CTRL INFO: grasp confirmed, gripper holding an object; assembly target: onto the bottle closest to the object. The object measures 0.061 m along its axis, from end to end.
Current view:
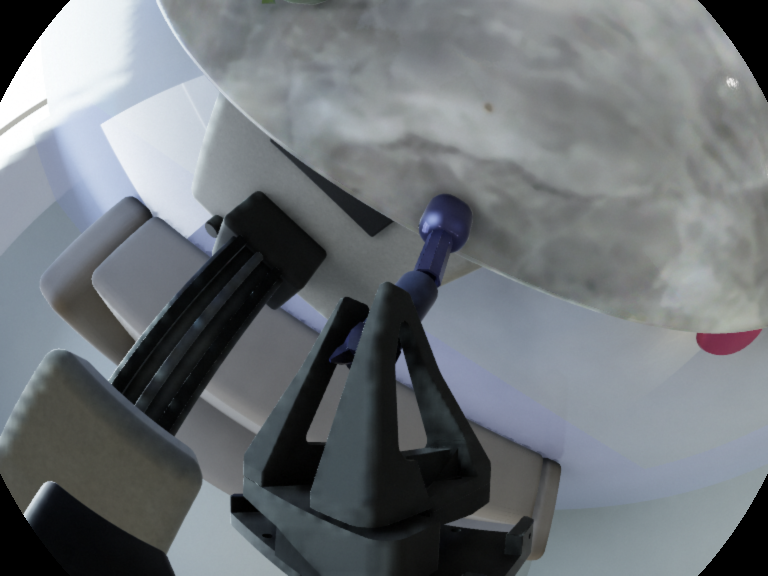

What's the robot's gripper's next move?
Tilt the object's rear end 9° right and 11° away from the camera, pivoting on its leading end. Shift the object 2 mm right and 2 mm away from the camera. Then push it straight on.
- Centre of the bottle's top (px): (425, 280)
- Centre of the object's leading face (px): (418, 289)
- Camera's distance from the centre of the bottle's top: 15.2 cm
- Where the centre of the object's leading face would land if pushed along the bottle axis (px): (423, 275)
